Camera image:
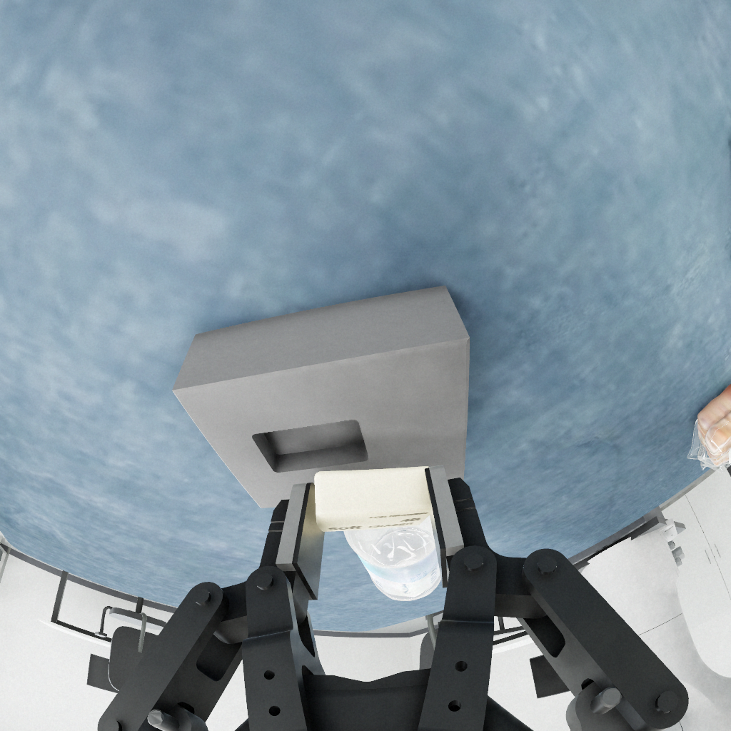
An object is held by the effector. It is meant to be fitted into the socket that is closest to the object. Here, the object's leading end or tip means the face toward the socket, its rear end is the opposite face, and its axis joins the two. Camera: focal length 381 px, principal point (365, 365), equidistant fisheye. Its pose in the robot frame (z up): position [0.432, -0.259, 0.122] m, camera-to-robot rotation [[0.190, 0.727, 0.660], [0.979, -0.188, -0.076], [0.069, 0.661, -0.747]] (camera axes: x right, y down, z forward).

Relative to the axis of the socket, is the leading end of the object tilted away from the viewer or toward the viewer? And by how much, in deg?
toward, 12°
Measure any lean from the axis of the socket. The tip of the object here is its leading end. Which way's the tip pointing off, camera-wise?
Toward the camera.
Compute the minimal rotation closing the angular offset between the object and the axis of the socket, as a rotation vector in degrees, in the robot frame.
[-1, -12, 0]
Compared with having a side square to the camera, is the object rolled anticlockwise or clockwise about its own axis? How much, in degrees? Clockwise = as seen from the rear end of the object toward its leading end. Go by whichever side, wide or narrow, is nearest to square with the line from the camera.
clockwise, 9°
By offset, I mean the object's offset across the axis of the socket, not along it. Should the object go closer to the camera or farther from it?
Farther
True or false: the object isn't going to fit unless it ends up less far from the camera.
False
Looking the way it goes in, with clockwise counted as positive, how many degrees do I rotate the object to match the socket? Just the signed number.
-15
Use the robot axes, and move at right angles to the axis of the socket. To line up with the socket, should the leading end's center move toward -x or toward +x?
-x
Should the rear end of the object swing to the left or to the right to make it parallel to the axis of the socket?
left
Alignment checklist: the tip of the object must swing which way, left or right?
right
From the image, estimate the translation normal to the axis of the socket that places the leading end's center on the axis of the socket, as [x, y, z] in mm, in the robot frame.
[-2.1, -21.6, 0.0]
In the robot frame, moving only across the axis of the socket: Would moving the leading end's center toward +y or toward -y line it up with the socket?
-y
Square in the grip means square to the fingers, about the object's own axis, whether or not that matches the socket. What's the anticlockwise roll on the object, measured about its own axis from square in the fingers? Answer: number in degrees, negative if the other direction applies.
-15
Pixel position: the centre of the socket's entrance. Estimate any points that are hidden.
(312, 448)
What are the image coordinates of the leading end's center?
(370, 480)
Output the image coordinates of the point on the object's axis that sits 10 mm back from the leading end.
(373, 506)
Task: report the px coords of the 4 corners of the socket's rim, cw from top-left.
(250, 434), (357, 418), (369, 460), (274, 473)
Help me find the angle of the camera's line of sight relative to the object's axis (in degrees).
71°
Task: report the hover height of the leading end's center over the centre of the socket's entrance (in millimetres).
16.9 mm
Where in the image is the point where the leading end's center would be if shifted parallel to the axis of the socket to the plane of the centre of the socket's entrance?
(367, 443)
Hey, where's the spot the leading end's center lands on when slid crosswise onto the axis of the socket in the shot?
(311, 485)
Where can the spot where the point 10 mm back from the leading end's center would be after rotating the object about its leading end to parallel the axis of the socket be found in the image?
(372, 504)
